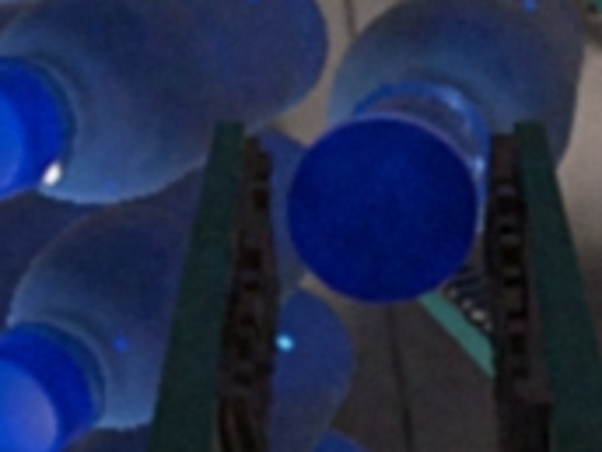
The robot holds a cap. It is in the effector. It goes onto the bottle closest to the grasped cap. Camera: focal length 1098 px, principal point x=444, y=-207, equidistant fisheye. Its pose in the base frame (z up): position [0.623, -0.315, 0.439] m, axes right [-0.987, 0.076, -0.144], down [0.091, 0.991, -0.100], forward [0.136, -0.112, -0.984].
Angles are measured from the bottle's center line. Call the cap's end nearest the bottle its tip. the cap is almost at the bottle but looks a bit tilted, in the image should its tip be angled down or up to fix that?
its tip should be angled up.

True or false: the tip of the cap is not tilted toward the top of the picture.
True

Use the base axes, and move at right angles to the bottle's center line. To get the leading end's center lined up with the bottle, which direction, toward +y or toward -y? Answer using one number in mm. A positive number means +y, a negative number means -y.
2.7

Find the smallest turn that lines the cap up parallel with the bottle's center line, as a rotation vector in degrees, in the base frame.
[-8, 12, 0]

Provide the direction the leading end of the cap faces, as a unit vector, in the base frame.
[0.21, 0.14, -0.97]

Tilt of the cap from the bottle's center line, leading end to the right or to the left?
left

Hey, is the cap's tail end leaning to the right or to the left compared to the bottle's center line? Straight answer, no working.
right

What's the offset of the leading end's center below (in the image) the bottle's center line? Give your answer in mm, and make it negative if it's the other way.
-2.8

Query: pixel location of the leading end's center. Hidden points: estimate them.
x=382, y=202

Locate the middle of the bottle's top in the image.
x=402, y=176

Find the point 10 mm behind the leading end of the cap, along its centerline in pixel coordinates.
x=382, y=210

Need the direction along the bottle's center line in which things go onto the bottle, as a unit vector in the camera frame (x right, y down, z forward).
[0.14, 0.10, 0.98]

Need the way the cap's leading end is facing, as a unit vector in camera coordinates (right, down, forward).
[-0.06, 0.25, 0.97]

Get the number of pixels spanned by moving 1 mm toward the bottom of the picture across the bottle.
5.2

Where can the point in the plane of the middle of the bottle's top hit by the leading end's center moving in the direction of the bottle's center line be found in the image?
x=413, y=161

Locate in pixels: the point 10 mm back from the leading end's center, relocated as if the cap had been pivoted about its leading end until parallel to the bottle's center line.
x=369, y=219
